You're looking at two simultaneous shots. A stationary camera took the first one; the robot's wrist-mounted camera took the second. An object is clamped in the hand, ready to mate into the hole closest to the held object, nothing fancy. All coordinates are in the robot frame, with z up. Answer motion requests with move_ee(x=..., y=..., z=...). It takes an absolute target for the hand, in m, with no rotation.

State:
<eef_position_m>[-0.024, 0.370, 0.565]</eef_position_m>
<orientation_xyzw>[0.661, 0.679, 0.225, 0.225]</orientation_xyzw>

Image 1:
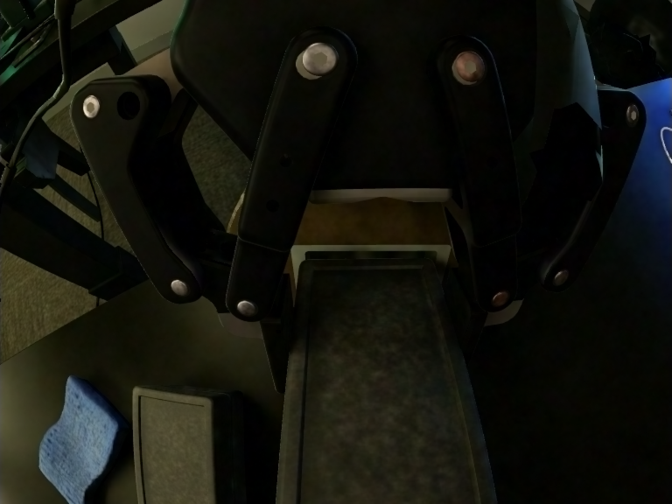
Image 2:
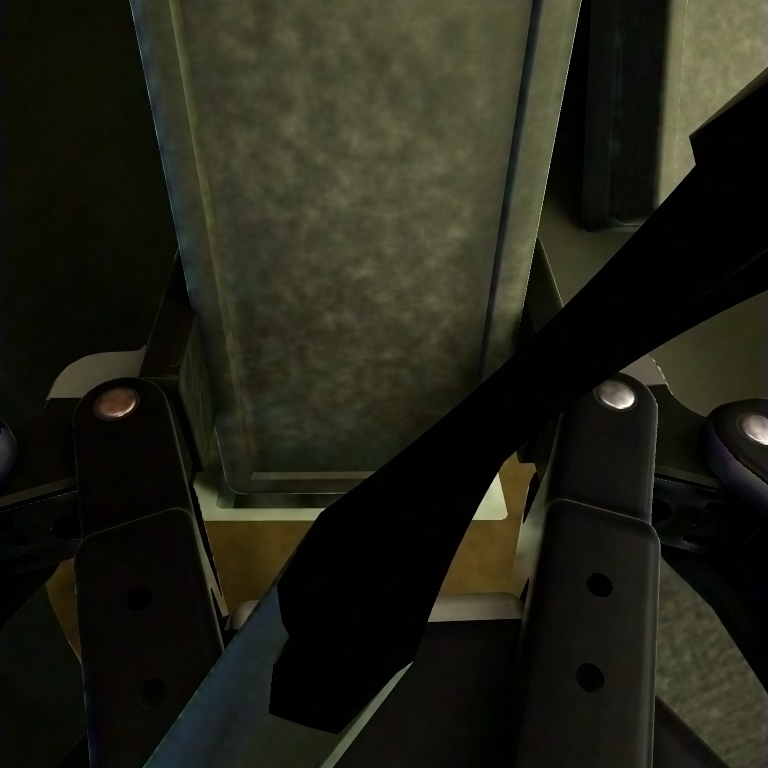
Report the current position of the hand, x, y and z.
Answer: [-0.024, 0.370, 0.565]
